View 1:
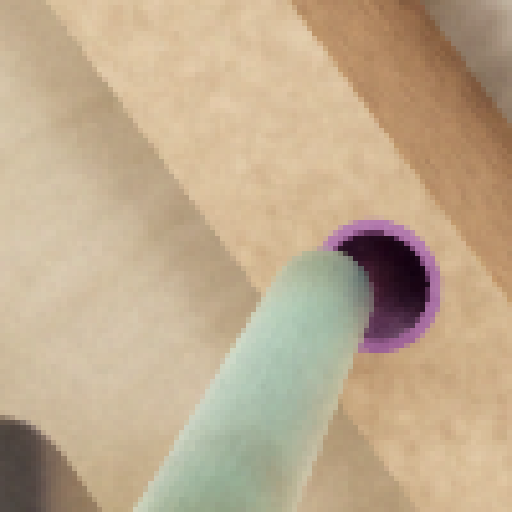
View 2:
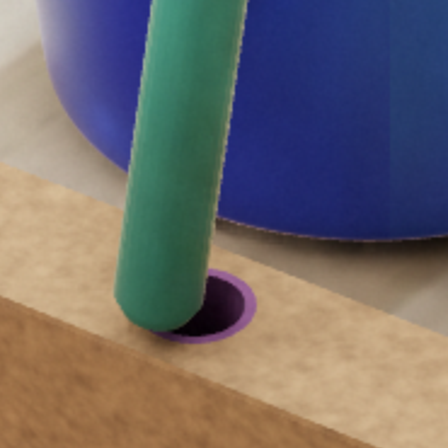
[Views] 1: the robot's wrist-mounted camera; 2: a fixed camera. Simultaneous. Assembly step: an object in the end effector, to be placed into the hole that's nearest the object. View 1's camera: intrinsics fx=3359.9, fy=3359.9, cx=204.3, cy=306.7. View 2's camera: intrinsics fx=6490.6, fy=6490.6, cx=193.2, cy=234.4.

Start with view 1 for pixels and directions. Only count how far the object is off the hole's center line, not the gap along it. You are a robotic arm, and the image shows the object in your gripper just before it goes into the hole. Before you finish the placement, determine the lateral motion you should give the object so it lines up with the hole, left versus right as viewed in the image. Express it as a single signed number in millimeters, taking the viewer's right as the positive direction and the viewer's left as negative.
+4 mm
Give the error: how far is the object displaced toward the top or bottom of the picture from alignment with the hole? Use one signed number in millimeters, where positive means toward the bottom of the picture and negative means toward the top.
+1 mm
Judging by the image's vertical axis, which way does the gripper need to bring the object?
Up
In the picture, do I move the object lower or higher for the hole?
Move it higher in the picture.
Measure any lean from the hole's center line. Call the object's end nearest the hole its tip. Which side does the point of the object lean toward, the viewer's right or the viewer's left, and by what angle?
The viewer's left, 8°
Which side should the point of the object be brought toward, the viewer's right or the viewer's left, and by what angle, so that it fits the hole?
The viewer's right, 8°
